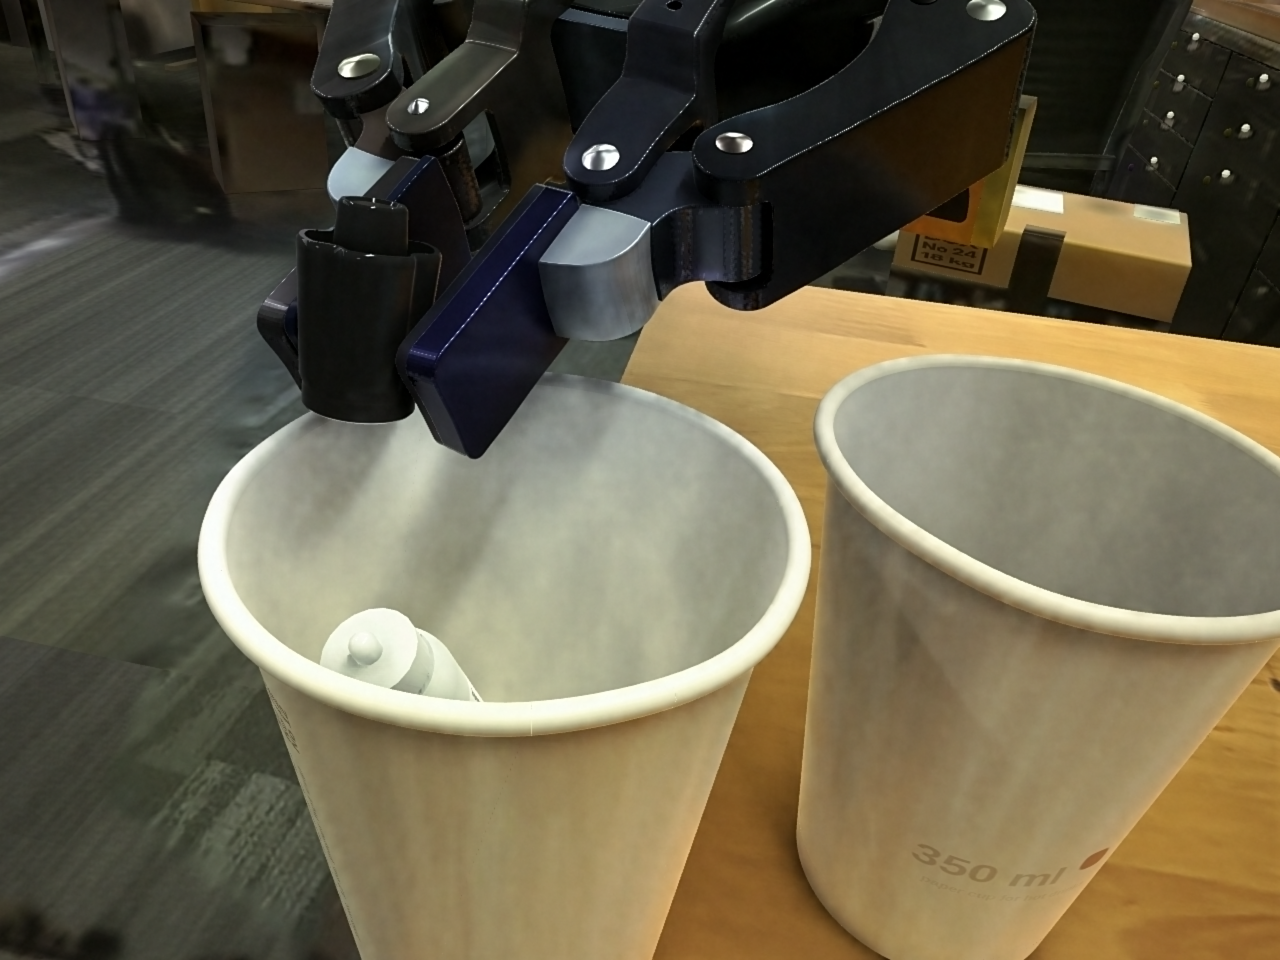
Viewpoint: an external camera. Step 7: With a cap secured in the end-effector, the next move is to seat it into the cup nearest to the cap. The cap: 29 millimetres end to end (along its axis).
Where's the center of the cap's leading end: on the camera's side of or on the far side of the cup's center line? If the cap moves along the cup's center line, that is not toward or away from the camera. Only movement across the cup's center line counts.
far side
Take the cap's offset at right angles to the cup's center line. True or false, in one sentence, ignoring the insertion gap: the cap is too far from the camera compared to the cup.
True, it is too far from the camera.
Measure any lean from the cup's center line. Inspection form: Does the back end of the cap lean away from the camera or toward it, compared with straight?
The back end leans 9° away from the camera.
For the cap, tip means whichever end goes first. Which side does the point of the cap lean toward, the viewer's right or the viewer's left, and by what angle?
The viewer's left, 8°
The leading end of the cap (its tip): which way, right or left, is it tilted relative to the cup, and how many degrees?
Left, 8°
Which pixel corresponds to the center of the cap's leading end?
[358, 405]
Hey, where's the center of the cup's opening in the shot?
[519, 498]
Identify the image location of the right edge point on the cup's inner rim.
[783, 487]
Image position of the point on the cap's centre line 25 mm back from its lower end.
[371, 229]
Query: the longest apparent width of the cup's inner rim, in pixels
570 px
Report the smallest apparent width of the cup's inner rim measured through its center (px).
324 px
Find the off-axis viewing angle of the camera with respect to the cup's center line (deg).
56 degrees
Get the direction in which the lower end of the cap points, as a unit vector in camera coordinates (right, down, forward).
[-0.18, 0.91, 0.36]
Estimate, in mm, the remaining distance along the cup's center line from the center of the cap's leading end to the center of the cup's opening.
13 mm
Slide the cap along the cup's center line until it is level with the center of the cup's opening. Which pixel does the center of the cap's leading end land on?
[365, 484]
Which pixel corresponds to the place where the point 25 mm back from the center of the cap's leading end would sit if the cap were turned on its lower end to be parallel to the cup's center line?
[343, 234]
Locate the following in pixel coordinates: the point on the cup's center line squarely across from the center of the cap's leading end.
[520, 420]
